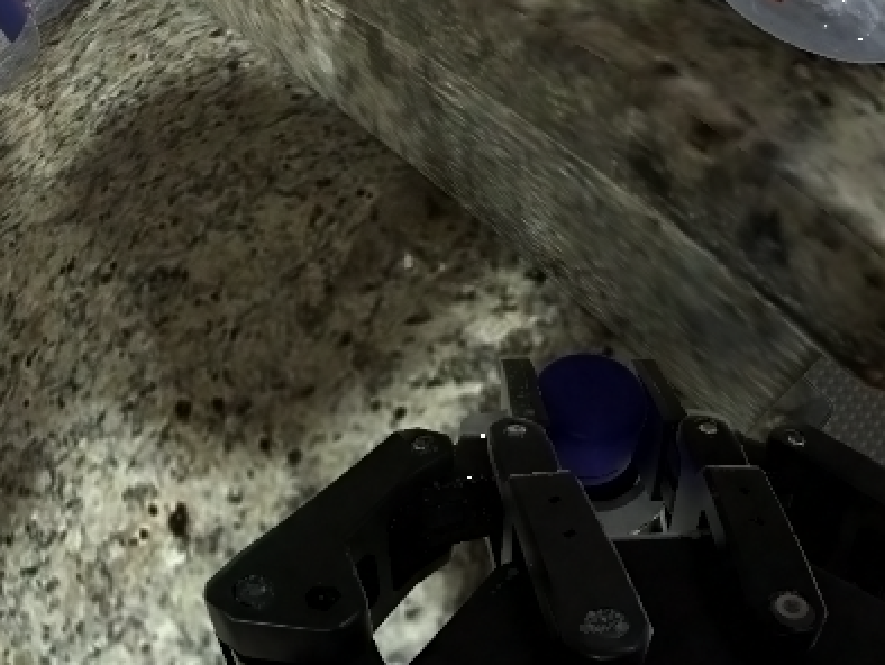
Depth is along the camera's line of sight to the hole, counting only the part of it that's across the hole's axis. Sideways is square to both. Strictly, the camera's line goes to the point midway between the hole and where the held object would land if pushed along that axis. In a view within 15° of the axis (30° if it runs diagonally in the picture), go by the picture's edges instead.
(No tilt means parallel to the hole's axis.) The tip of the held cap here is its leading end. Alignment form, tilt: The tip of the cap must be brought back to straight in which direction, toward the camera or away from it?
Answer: The tip must be brought back 19° away from the camera.
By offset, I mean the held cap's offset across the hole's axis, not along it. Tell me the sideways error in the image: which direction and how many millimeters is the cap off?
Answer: Left, 5.4 mm
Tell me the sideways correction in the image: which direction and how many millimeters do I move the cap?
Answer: Right, 5.4 mm
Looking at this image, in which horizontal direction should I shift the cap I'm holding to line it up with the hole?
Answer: To the right.
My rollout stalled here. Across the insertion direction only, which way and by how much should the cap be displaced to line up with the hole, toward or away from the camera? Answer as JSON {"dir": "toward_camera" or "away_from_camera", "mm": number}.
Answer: {"dir": "away_from_camera", "mm": 3.9}
